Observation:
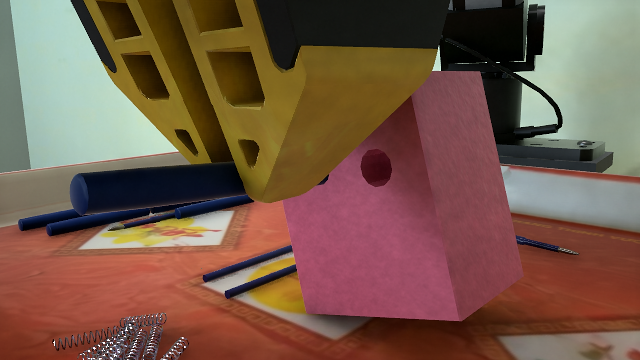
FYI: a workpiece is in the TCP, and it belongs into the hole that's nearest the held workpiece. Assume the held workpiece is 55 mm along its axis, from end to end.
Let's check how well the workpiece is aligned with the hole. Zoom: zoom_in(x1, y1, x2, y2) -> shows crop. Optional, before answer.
zoom_in(280, 90, 420, 230)
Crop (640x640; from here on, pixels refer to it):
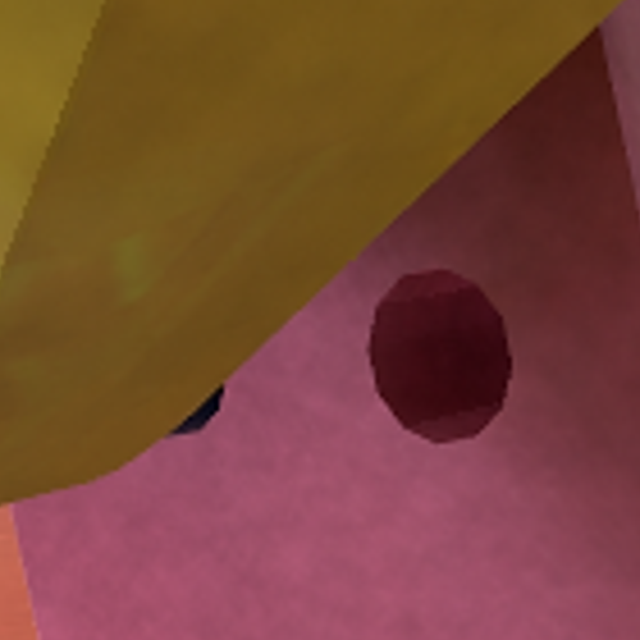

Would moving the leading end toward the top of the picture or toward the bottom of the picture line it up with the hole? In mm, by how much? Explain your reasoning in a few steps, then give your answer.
Leading end at (182, 367), hole at (438, 356)
Gap along the axis ≈ 24.2 mm
Pushed straight in, it lands at (464, 312)
Its miss has a component of 37.9 px toward the top of the picture
Scale that way ≈ 16.99 px/mm
Offset = 37.9 / 16.99 = 2.2 mm
=> 2.2 mm down

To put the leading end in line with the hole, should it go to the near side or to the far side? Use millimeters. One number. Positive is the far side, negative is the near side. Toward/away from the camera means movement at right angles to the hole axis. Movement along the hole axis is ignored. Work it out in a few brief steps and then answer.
Leading end at (182, 367), hole at (438, 356)
Gap along the axis ≈ 24.2 mm
Pushed straight in, it lands at (464, 312)
Its miss has a component of 34.9 px to the near side
Scale that way ≈ 13.63 px/mm
Offset = 34.9 / 13.63 = 2.6 mm
=> 2.6

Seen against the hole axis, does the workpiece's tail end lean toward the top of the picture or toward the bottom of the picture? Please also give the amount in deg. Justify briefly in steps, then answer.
Leading end at (182, 367)
10 mm back along its center line: (40, 381)
If it were straight, that would be at (40, 395)
The difference has a component of 13.5 px toward the top of the picture
At about 20.93 px/mm, that's 13.5 / 20.93 = 0.6 mm
Its tail end leans asin(0.6 / 10) = 3° that way, so its leading end points toward the bottom of the picture
=> 3 deg up

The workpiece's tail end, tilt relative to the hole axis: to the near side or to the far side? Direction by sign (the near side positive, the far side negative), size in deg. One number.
1
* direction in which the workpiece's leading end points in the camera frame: [0.68, -0.08, 0.73]
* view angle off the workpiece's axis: 43 deg
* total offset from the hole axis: 3.4 mm
